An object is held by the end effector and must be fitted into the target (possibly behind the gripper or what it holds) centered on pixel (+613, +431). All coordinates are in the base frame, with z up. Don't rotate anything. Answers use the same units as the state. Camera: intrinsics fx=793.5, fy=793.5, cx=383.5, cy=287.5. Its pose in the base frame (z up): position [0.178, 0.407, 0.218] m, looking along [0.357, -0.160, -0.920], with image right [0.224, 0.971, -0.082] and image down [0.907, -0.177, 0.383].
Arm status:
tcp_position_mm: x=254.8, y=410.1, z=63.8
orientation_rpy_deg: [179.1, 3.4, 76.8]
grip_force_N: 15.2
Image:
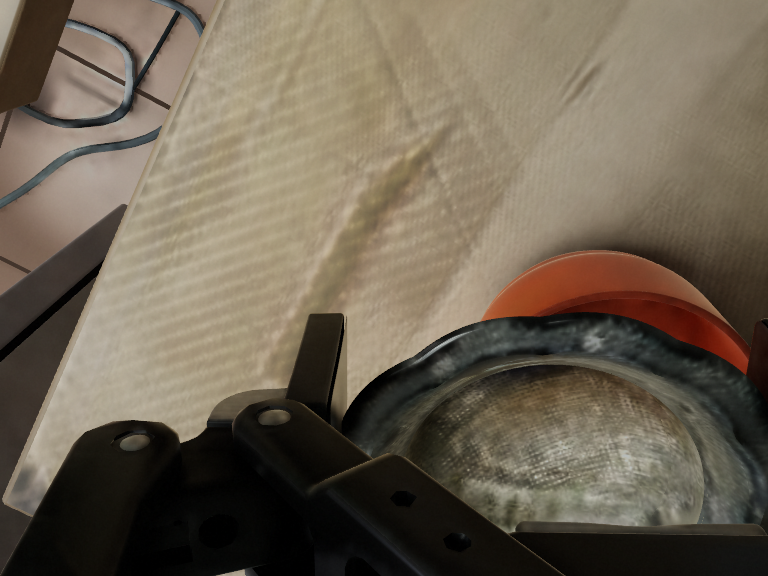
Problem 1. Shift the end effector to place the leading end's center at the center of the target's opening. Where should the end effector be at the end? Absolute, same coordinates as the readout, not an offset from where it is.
x=265.5, y=428.2, z=44.1
